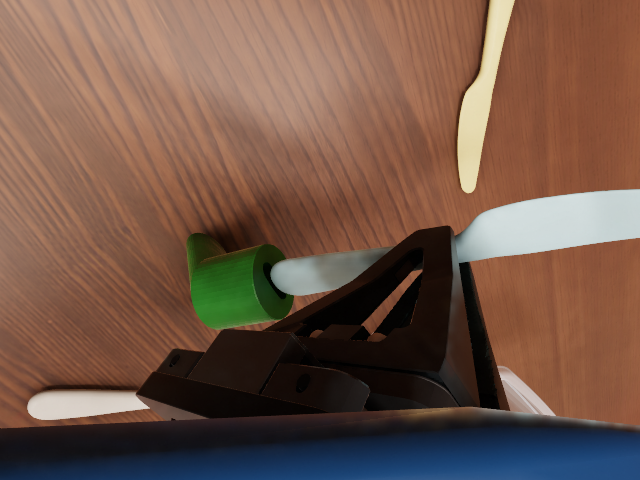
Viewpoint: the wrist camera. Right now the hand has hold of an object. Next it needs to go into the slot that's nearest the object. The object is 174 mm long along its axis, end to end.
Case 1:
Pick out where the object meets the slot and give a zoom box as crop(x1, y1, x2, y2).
crop(220, 190, 390, 360)
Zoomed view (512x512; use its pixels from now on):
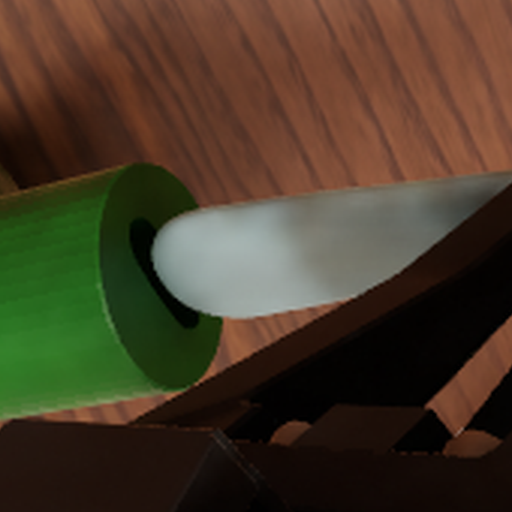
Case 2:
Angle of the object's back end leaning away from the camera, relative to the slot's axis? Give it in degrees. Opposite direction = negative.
-10
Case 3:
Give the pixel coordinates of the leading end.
(166, 274)
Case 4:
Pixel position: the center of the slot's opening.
(165, 274)
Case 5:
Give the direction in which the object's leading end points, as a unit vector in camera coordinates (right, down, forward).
[-0.81, 0.18, 0.56]
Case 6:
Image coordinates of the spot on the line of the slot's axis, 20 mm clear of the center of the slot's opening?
(271, 252)
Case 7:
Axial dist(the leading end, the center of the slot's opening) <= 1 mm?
yes
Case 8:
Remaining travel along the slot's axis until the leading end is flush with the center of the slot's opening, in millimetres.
0.2 mm
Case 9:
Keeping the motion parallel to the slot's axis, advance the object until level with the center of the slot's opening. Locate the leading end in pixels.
(165, 274)
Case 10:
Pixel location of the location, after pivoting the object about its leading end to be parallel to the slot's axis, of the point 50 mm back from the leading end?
(447, 216)
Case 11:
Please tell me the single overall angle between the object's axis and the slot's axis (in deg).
11 degrees
